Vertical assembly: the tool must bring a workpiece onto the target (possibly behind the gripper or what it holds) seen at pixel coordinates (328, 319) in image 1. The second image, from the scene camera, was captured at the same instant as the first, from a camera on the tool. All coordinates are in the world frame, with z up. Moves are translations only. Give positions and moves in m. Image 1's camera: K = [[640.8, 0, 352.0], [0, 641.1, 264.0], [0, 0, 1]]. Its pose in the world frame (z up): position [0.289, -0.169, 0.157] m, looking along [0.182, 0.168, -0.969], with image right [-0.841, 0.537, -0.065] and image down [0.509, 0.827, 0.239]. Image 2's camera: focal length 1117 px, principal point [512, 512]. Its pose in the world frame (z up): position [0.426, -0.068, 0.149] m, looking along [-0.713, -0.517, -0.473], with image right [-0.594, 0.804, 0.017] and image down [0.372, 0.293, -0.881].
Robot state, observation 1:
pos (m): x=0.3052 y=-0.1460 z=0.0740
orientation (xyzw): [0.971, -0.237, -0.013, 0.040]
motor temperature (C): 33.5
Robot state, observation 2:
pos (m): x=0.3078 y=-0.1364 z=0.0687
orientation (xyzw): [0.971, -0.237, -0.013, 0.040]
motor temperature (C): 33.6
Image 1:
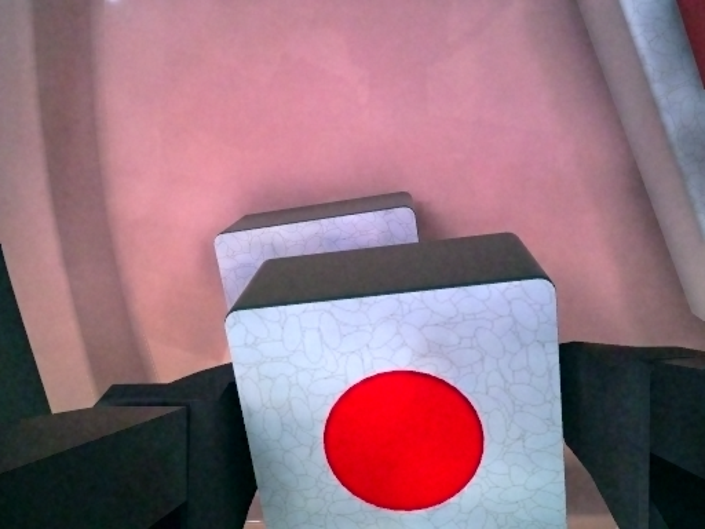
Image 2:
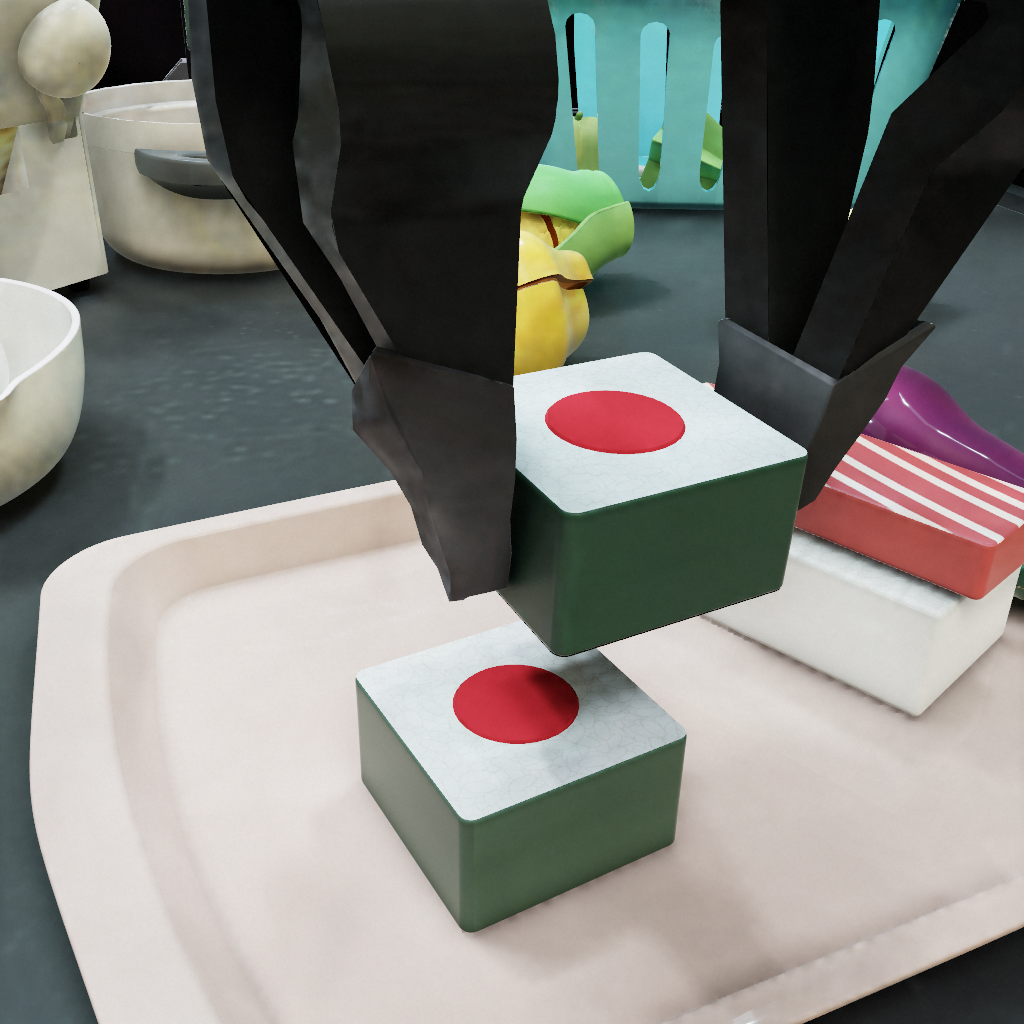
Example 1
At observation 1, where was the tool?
x=0.3052 y=-0.1460 z=0.0740
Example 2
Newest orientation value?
[0.971, -0.237, -0.013, 0.040]
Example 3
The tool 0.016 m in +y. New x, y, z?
x=0.3078 y=-0.1204 z=0.0687
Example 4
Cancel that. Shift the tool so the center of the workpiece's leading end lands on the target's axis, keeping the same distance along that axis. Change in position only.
x=0.0114 y=-0.0064 z=0.0000
